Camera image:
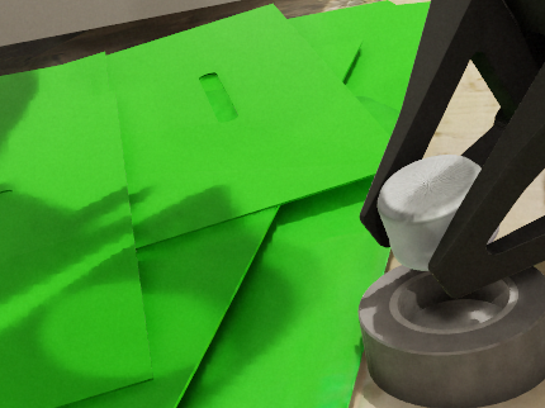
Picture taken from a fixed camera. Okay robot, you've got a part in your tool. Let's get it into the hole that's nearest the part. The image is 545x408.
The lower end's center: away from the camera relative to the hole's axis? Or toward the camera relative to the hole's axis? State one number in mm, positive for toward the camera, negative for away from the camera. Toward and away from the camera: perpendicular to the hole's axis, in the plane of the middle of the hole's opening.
-4.8

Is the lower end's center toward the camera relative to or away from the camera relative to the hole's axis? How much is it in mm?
Away, 4.8 mm

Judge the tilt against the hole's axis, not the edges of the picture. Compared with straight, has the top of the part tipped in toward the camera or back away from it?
It has tipped 7 degrees in toward the camera.

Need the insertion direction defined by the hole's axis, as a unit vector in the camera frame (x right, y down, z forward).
[0.20, 0.85, 0.49]

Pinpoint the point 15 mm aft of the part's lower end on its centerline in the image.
(430, 193)

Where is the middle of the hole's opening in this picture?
(452, 298)

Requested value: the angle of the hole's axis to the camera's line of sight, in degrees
58 deg

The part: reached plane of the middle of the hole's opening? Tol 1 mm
No

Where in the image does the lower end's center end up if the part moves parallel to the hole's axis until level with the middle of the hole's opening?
(452, 289)

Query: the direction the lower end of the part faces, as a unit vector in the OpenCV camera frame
[0.37, 0.74, 0.55]

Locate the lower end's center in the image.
(445, 235)

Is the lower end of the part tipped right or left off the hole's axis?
Right

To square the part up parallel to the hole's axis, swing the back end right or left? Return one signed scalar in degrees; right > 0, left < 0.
9

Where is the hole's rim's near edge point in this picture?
(456, 328)

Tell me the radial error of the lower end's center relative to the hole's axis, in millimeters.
4.8 mm
